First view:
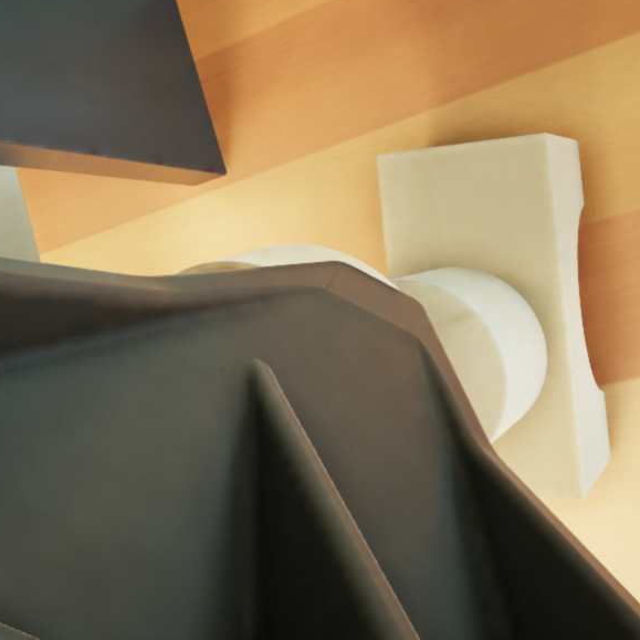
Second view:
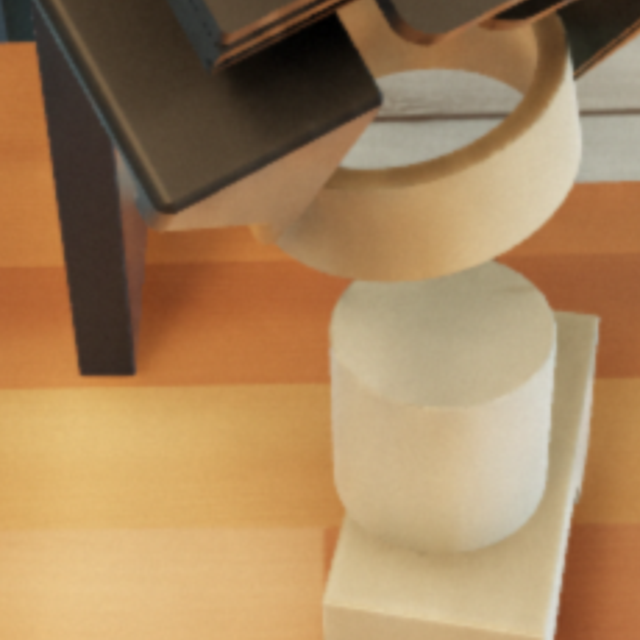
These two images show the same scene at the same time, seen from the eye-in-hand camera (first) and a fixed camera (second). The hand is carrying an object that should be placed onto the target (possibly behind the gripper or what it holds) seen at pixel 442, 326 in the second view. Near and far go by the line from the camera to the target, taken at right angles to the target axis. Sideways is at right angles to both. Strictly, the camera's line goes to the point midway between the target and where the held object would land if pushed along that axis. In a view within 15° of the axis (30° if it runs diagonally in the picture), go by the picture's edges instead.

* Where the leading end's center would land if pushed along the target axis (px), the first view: (377, 368)
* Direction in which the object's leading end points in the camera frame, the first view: [0.63, -0.11, 0.77]
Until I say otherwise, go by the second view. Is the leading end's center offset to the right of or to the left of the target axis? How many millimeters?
3.8 mm left
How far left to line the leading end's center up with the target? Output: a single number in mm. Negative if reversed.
-3.8
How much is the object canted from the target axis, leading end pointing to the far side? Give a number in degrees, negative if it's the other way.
3
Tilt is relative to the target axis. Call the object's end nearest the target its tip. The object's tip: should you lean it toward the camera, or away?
toward
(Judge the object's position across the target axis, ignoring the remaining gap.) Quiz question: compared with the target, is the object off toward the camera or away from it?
Away from it
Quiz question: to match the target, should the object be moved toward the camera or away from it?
Toward it
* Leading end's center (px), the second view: (413, 161)
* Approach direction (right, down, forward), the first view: [0.52, -0.03, 0.85]
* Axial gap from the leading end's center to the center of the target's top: 25.6 mm
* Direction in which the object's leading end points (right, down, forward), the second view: [0.21, 0.68, 0.70]
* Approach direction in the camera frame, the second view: [0.05, 0.72, 0.69]
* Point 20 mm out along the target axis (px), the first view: (356, 403)
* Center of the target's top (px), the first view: (405, 378)
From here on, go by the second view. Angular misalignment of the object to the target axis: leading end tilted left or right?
Right
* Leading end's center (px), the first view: (309, 399)
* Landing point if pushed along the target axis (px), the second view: (412, 314)
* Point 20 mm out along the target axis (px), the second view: (444, 208)
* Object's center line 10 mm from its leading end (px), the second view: (399, 99)
